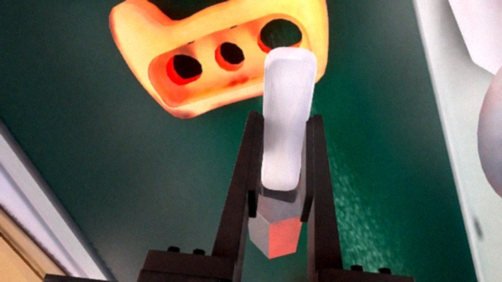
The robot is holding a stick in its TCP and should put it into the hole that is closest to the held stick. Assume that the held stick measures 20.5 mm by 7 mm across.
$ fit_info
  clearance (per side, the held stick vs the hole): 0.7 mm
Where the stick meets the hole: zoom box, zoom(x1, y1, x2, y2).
zoom(190, 90, 330, 230)
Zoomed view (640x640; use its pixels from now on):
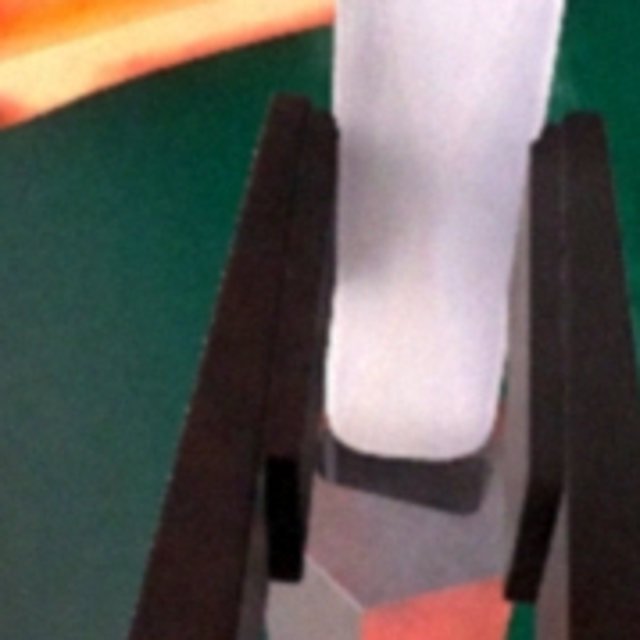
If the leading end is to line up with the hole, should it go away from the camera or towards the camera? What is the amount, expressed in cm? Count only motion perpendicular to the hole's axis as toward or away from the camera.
Towards, 0.3 cm
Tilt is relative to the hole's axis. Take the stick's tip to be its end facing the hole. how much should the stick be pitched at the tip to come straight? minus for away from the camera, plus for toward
-7°
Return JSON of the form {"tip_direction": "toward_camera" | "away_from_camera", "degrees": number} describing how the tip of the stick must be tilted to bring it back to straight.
{"tip_direction": "away_from_camera", "degrees": 7}
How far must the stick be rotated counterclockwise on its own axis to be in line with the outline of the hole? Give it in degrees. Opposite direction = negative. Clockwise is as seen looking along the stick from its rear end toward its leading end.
-11
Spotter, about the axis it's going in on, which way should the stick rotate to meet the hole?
Clockwise
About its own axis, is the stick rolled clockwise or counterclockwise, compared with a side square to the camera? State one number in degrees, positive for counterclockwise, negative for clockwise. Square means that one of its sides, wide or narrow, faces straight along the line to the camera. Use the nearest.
2
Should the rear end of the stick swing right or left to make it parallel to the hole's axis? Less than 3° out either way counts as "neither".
neither
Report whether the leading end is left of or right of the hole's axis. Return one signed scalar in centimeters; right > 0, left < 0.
0.0
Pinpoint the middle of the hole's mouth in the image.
(401, 469)
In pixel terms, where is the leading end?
(407, 442)
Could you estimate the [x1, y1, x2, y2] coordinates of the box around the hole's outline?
[315, 424, 490, 515]
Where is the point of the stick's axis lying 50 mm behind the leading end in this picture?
(434, 152)
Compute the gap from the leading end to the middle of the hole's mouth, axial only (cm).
0.2 cm
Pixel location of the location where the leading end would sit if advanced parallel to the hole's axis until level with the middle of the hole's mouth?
(406, 451)
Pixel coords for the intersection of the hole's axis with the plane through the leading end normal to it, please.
(402, 460)
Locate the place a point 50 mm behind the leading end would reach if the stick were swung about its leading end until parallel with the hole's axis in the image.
(421, 199)
